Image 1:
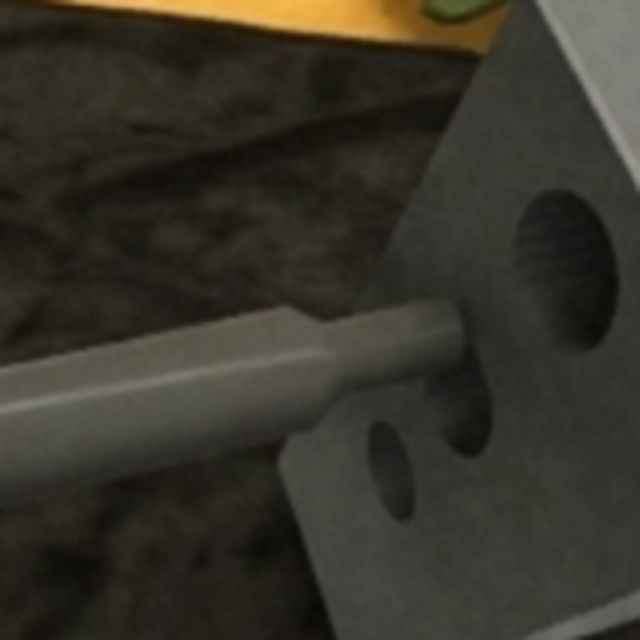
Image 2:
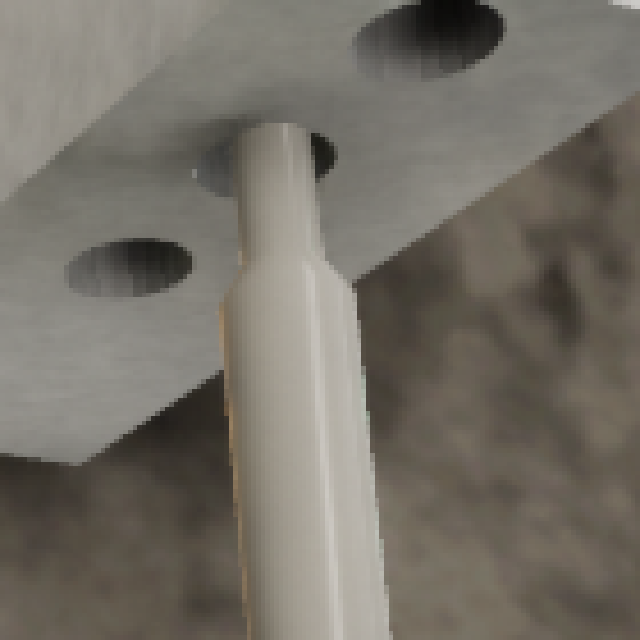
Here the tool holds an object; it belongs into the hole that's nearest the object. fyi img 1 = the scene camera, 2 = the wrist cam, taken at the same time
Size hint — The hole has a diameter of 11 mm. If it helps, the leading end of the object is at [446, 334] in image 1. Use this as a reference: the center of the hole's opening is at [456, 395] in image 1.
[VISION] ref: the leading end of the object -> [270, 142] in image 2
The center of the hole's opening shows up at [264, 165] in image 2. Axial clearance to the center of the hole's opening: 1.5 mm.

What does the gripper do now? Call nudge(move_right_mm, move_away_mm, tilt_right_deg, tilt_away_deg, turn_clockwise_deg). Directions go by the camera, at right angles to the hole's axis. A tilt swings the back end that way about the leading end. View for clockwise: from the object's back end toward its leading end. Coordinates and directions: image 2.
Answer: nudge(-0.6, 6.2, 1, -1, 0)
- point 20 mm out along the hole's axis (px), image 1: [236, 447]
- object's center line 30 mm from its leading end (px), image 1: [88, 417]
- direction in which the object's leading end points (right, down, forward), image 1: [0.96, -0.23, 0.17]
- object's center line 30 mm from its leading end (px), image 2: [306, 516]
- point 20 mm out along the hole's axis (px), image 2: [290, 401]
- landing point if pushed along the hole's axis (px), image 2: [268, 124]
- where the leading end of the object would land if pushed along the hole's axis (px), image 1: [463, 330]
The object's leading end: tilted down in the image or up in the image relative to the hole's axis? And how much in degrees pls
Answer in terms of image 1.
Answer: 0°
